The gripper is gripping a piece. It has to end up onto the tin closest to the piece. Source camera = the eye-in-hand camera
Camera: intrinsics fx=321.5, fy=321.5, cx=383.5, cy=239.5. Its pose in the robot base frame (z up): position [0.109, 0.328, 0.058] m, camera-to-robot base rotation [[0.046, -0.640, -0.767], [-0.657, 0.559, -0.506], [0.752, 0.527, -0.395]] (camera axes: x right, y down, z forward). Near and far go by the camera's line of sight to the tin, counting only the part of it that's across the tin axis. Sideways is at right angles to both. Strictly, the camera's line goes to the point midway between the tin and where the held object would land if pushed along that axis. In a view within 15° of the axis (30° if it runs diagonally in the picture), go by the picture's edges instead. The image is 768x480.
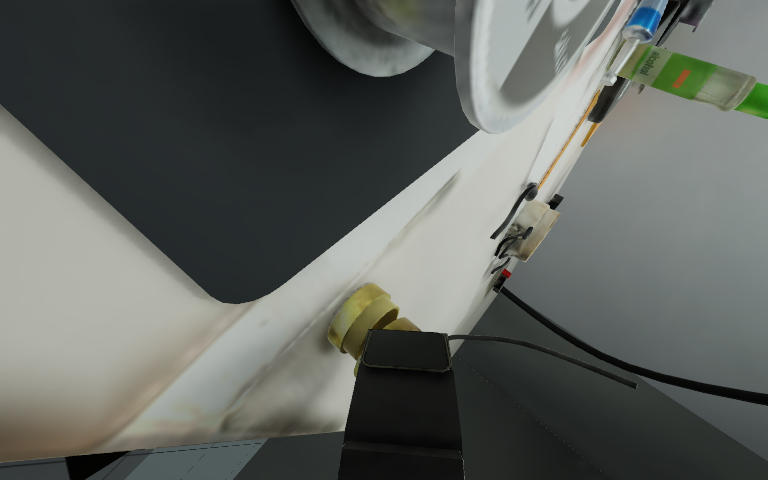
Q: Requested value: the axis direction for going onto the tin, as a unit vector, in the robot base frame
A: [0.00, 0.00, -1.00]
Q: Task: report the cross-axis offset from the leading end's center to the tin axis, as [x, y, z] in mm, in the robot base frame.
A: [1.0, -2.8, 0.0]
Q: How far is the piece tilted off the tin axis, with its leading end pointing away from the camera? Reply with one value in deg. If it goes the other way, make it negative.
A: 7.3
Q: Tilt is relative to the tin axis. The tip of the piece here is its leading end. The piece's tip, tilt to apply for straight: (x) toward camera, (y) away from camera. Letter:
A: x
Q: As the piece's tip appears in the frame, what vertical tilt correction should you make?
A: Tip tilted down
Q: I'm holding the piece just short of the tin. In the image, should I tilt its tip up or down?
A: Down
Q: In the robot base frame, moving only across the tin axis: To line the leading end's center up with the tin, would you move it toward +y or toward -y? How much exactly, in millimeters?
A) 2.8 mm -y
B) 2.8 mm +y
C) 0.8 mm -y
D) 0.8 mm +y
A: A
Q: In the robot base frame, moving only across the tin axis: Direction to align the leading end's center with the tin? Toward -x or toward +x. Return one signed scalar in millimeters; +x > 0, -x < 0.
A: 1.0
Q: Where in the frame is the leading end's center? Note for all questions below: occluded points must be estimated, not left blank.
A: (383, 348)
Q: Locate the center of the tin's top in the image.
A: (378, 333)
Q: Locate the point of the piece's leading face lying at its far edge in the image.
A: (392, 355)
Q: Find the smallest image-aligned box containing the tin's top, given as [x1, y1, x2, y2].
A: [355, 306, 400, 361]
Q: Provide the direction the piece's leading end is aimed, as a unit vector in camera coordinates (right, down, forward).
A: [-0.69, -0.51, 0.52]
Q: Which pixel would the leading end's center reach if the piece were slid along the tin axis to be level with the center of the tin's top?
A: (373, 339)
